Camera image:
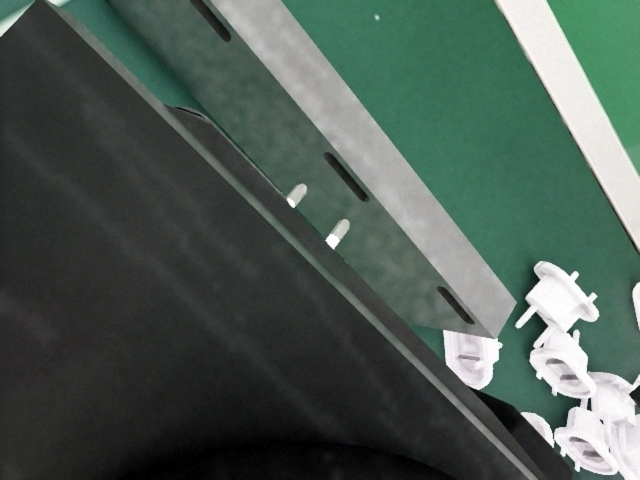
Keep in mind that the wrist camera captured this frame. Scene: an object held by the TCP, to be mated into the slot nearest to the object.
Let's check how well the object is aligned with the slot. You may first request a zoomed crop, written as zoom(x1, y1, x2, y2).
zoom(250, 90, 400, 240)
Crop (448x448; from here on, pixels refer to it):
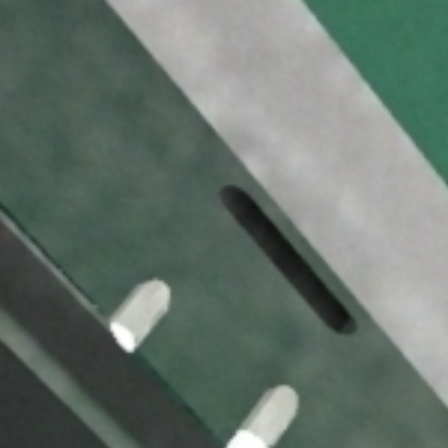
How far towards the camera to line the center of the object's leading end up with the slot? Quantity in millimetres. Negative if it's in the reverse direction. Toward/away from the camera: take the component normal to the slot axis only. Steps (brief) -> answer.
Leading end at (225, 339), slot at (289, 262)
Gap along the axis ≈ 15.9 mm
Pushed straight in, it lands at (310, 239)
Its miss has a component of 30.7 px towards the camera
Scale that way ≈ 4.43 px/mm
Offset = 30.7 / 4.43 = 6.9 mm
Answer: -6.9
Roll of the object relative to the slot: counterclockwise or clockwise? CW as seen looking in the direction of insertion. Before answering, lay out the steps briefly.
Across its leading end, its midline runs from (149, 276) to (301, 402)
Matched to the slot, that would run from (159, 268) to (288, 407)
So it's rolled about 16° counterclockwise
Answer: Counterclockwise
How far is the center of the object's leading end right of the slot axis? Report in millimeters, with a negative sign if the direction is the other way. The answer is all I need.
+0.2
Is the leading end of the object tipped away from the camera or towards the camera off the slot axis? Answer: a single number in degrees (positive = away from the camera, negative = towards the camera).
+3
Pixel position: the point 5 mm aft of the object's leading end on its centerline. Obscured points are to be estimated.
(199, 373)
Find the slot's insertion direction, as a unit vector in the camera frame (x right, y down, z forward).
[0.59, -0.72, 0.36]
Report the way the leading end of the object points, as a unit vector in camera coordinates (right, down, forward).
[0.55, -0.73, 0.40]
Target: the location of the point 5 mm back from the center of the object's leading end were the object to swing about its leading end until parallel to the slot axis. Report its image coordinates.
(197, 373)
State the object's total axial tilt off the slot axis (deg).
3°
